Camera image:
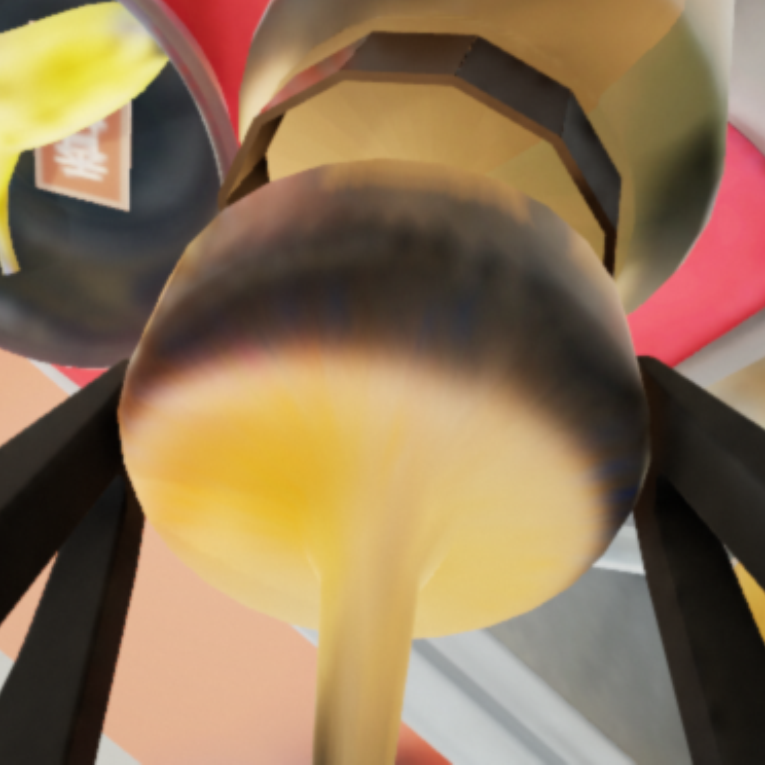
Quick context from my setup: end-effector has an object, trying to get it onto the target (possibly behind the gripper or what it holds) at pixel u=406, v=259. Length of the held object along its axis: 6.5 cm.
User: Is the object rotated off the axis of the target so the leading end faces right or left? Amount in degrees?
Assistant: Left, 14°

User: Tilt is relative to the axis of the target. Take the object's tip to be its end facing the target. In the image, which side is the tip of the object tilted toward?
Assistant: Left

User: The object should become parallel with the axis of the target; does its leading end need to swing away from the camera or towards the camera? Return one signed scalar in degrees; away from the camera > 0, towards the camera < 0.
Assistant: -5

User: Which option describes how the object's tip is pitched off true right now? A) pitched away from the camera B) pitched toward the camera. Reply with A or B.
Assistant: A

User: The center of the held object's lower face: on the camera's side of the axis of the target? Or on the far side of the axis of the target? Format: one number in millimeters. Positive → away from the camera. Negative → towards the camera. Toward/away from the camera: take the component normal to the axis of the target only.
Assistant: 10

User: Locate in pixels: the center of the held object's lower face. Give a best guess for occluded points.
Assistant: (390, 367)

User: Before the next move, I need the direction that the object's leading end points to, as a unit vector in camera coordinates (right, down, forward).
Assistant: [0.04, -0.47, 0.88]

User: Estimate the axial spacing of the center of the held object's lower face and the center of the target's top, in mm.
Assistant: 10 mm

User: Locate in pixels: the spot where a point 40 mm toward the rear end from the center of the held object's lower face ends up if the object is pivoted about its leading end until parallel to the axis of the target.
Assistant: (280, 643)

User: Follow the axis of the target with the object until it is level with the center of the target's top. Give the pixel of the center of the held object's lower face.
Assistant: (409, 320)

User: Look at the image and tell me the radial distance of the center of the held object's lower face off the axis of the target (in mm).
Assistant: 10 mm
